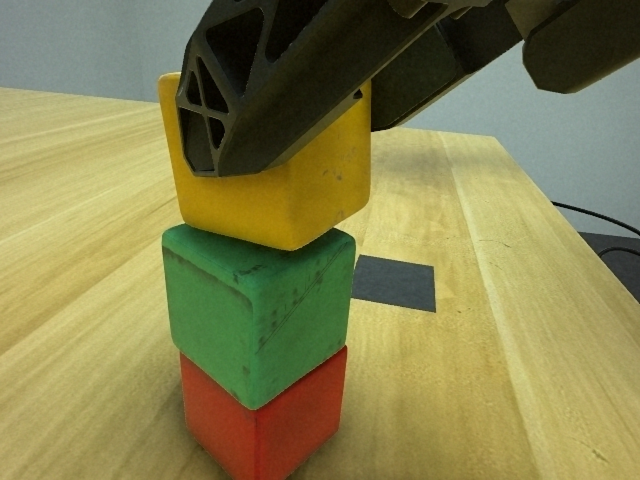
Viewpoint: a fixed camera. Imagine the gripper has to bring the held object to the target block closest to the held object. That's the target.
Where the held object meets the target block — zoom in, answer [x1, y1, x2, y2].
[50, 10, 440, 400]
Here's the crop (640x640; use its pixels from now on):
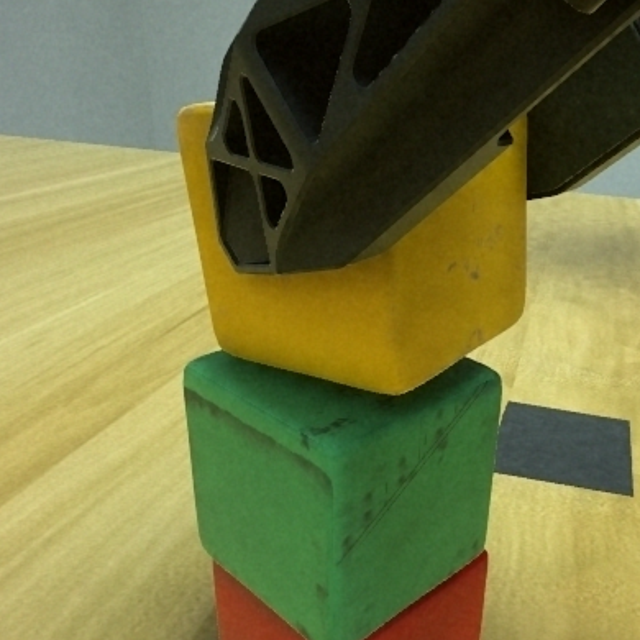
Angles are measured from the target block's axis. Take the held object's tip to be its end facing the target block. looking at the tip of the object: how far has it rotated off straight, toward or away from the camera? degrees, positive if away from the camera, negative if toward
-2°
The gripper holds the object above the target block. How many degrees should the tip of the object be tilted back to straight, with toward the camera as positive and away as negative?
-2°
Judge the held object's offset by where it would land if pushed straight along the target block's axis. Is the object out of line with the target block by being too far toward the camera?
No
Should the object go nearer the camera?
Yes
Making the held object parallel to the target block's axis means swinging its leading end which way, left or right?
Left
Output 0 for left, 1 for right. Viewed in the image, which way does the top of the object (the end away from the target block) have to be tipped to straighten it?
1
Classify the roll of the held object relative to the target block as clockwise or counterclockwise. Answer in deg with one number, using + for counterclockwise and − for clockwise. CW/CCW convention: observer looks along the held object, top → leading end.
8
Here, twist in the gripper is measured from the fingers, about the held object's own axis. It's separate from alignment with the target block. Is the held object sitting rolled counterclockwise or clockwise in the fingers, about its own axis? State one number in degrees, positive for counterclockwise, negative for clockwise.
5
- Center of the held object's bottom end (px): x=377, y=336
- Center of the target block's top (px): x=345, y=364
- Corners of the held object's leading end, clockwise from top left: x=213, y=354, x=362, y=292, x=529, y=319, x=399, y=403
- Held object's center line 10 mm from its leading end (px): x=372, y=282
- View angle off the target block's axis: 66°
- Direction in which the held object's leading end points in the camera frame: [0.04, 0.91, 0.40]
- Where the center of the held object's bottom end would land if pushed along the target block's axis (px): x=376, y=352
